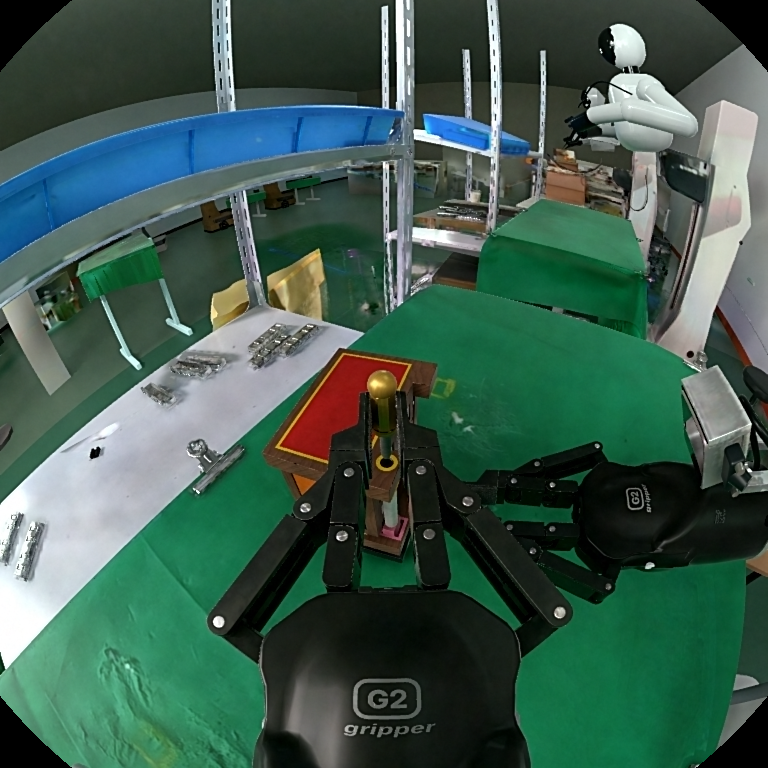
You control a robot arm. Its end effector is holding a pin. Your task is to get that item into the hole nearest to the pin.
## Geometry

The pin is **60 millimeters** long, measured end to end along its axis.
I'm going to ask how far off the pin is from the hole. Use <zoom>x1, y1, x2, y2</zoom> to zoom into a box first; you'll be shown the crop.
<zoom>350, 380, 450, 480</zoom>
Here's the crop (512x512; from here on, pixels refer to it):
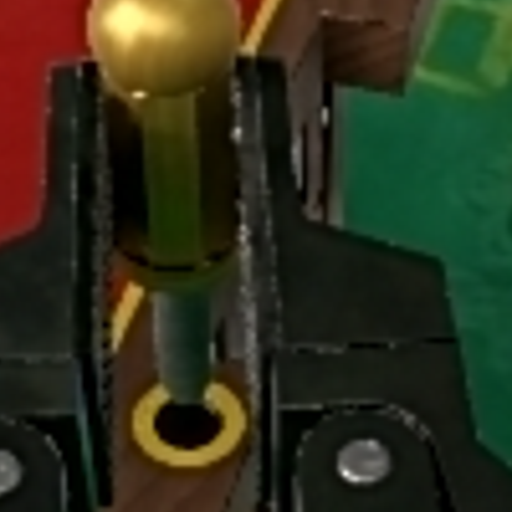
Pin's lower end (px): (186, 392)
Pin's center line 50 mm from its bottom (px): (166, 50)
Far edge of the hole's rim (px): (187, 396)
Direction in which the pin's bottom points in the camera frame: [0.04, 0.78, 0.63]
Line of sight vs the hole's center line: 37°
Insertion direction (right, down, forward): [0.05, 0.76, 0.64]
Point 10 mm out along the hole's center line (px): (185, 368)
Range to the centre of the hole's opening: 20.6 cm
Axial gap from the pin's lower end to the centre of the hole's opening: 10 mm
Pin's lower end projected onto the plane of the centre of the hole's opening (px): (190, 443)
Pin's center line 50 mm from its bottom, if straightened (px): (164, 57)
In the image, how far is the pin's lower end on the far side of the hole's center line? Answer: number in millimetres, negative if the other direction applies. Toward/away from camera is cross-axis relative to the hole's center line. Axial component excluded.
-3
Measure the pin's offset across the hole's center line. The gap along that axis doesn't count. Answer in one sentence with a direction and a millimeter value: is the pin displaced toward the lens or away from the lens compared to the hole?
It is displaced 3 mm toward the lens.
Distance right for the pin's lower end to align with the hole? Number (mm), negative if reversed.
0
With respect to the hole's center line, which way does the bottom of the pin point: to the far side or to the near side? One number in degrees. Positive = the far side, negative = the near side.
-1
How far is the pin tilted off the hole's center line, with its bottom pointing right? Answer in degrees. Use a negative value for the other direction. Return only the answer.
0
